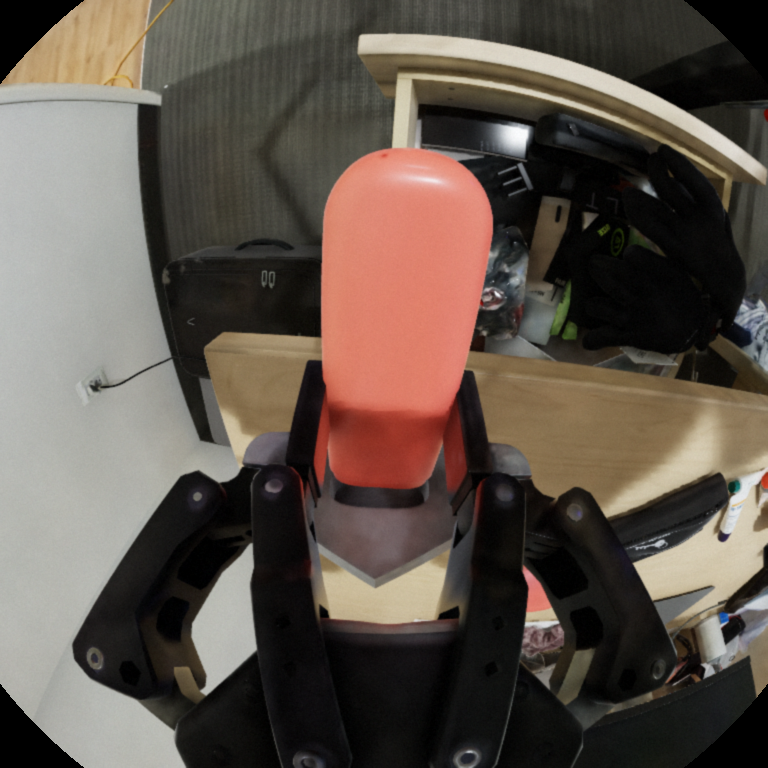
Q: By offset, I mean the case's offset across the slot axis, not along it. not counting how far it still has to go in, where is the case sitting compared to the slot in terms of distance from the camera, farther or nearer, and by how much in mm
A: farther, 4 mm
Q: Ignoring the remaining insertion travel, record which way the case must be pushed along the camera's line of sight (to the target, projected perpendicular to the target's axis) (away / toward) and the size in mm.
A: Toward, 4 mm
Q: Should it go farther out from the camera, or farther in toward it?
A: Farther in toward the camera, 4 mm.
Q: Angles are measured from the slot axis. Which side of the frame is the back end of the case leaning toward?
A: Right
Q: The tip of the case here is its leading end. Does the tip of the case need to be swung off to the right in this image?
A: Yes.
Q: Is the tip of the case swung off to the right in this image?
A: No.
